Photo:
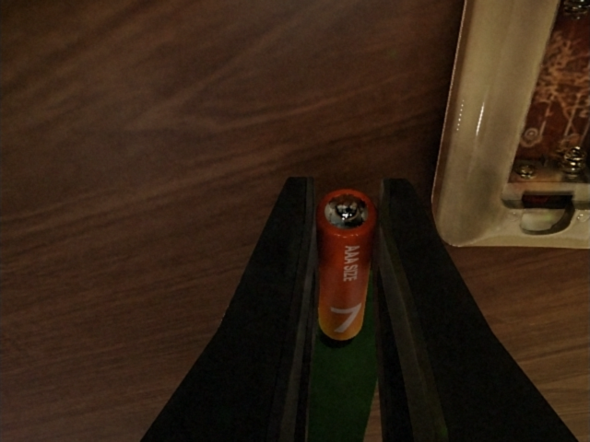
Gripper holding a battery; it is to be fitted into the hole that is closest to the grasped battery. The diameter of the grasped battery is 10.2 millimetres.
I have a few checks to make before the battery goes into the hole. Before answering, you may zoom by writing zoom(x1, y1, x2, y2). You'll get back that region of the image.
zoom(250, 240, 410, 400)
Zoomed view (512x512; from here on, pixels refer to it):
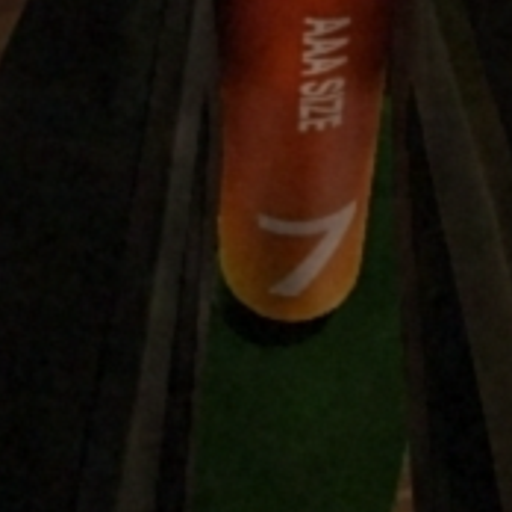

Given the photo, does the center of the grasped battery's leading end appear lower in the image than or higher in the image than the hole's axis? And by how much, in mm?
2.9 mm lower

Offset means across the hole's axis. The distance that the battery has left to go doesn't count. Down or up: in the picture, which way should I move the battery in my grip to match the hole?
up

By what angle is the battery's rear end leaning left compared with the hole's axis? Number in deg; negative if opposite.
-1

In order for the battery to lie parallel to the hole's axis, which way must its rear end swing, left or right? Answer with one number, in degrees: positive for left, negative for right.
1

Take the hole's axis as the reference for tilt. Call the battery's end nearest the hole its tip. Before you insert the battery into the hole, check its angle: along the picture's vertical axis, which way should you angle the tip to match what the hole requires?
Up

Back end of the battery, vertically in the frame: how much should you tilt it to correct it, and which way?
10°, down

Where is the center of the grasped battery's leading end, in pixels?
(289,258)

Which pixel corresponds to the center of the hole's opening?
(275,280)

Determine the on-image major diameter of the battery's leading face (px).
141

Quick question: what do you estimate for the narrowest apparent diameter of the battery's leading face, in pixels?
129

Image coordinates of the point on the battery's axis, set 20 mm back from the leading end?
(296,122)

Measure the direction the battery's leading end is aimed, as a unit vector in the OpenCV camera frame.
[0.05, 0.58, 0.81]

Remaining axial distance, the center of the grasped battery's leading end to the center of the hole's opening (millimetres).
Can't tell exactly from nearly end-on: probably 6 to 21 mm. A look from the side would help.
